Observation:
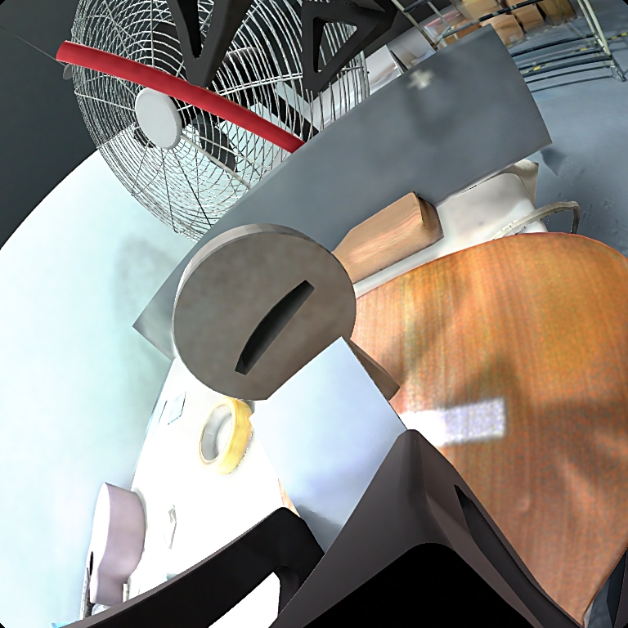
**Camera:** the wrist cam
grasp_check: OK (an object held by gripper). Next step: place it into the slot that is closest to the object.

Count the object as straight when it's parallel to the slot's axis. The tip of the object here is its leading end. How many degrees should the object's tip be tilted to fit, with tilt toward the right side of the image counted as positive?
6°
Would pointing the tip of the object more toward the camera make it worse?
Yes
